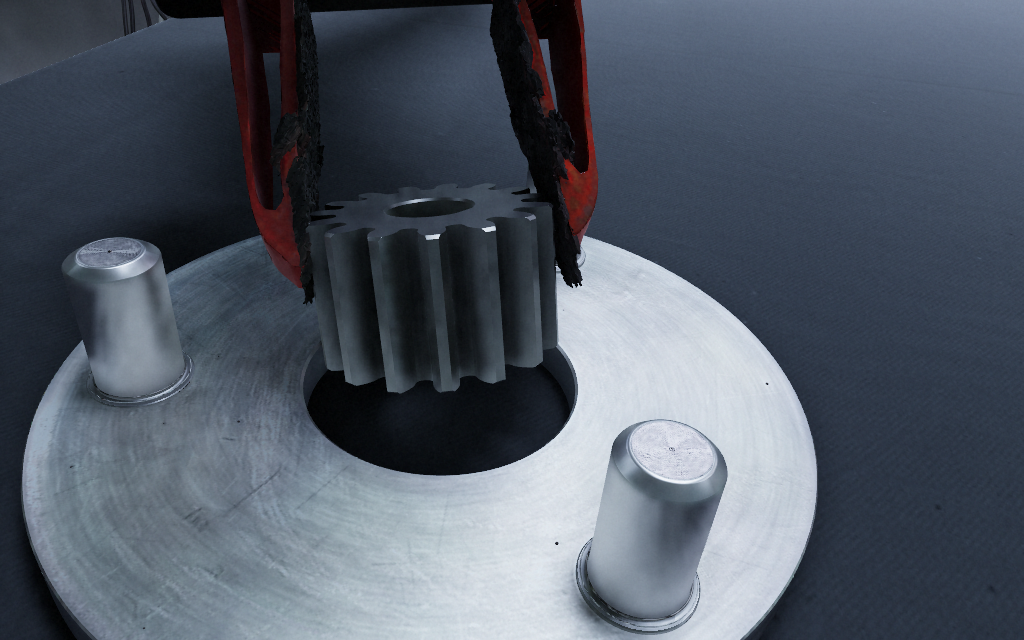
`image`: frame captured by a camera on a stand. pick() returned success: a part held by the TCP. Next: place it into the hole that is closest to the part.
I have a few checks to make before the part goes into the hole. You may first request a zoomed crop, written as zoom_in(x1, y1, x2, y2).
zoom_in(160, 70, 730, 640)
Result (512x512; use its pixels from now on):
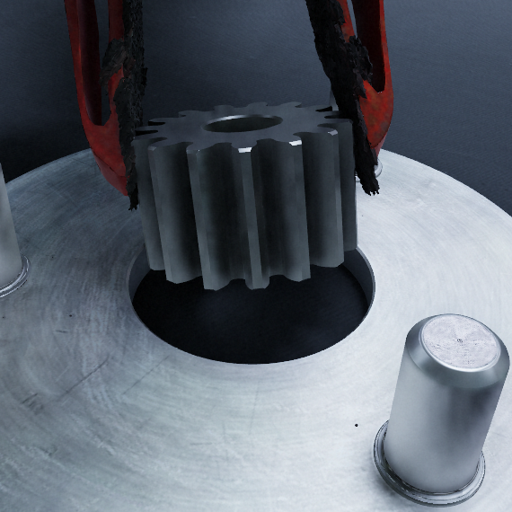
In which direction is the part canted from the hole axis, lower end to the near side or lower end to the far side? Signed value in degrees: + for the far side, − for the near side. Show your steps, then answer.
If it were straight, the part would be seen about 54° from end-on
It's seen about 68° from end-on
Its rear end leans 68 - 54 = 14° to the far side, so its lower end points to the near side
Final answer: -14
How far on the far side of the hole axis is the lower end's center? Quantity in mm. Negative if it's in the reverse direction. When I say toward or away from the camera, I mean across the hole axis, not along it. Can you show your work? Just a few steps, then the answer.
Lower end at (254,245), hole at (252,273)
Gap along the axis ≈ 7.7 mm
Pushed straight in, it lands at (253,275)
Its miss has a component of 1.4 px to the near side
Scale that way ≈ 2.99 px/mm
Offset = 1.4 / 2.99 = 0.5 mm
Final answer: -0.5
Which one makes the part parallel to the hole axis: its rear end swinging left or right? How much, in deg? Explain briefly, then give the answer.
Lower end at (254,245)
20 mm back along its center line: (244,149)
If it were straight, that would be at (256,159)
The difference has a component of 12.5 px left
At about 5.3 px/mm, that's 12.5 / 5.3 = 2.4 mm
Its rear end leans asin(2.4 / 20) = 7° that way, so its lower end points right
Final answer: 7° right
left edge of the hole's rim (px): (128,270)
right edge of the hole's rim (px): (373,276)
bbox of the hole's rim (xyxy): [128, 207, 373, 361]
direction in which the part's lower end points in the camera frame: [0.06, 0.93, 0.35]
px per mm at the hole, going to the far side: 3.0
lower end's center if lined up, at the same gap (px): (253,244)
